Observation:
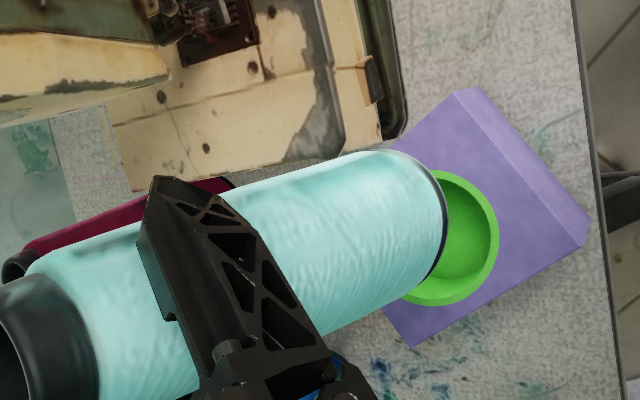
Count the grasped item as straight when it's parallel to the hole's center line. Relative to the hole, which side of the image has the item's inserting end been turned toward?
Right
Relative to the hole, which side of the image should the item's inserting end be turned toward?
Left
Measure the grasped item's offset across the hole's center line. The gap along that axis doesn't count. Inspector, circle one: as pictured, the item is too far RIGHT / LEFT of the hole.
Left
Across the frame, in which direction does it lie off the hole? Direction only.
left
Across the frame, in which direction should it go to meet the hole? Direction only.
right
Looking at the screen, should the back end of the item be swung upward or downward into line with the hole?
downward
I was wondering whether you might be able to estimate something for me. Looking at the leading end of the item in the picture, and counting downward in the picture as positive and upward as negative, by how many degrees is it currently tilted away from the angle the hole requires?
+3°
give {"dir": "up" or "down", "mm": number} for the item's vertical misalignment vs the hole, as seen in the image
{"dir": "up", "mm": 25}
